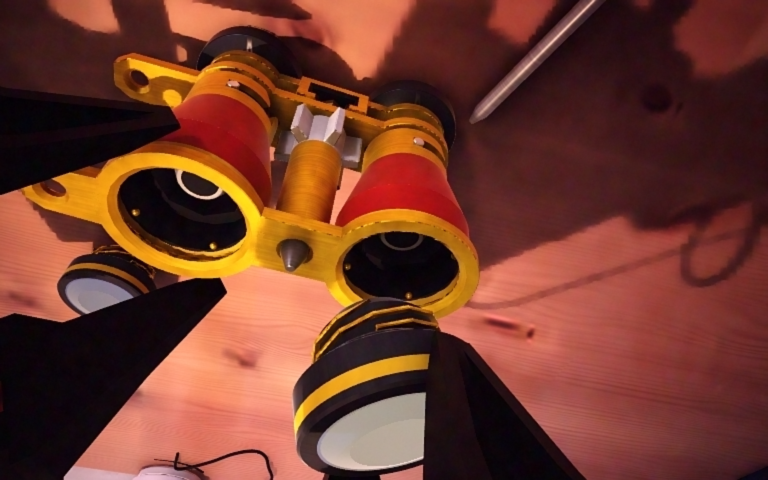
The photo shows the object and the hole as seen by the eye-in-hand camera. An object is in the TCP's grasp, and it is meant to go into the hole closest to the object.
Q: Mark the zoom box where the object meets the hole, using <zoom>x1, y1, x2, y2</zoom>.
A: <zoom>180, 120, 530, 470</zoom>
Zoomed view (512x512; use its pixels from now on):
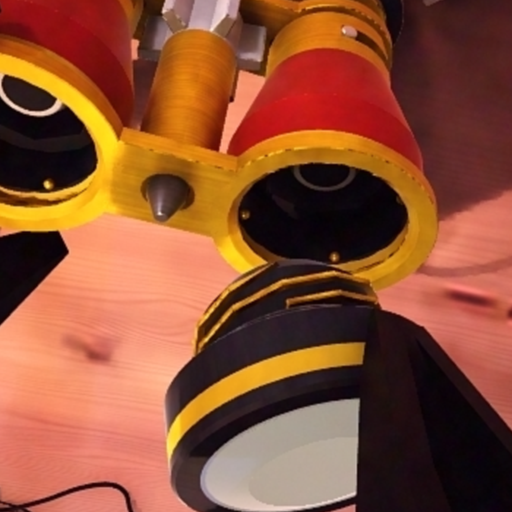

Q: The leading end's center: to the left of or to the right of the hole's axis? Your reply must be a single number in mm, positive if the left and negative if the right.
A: +8.0

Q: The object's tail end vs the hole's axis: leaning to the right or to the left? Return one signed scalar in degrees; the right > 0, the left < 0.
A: +15

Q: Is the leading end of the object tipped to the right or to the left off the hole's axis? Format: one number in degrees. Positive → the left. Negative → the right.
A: +15

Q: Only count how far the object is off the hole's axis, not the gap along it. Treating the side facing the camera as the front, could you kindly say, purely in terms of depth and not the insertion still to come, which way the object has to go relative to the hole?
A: Toward the back

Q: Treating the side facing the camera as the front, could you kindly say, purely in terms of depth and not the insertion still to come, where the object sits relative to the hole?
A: In front of it
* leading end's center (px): (281, 300)
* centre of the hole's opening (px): (322, 231)
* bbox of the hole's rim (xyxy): [229, 165, 416, 287]
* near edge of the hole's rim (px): (328, 164)
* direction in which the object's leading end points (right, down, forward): [-0.21, -0.69, 0.69]
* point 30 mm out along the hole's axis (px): (317, 341)
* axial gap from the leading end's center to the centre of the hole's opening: 23.5 mm
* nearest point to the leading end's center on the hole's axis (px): (318, 314)
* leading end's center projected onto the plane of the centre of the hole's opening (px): (288, 216)
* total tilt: 15 degrees
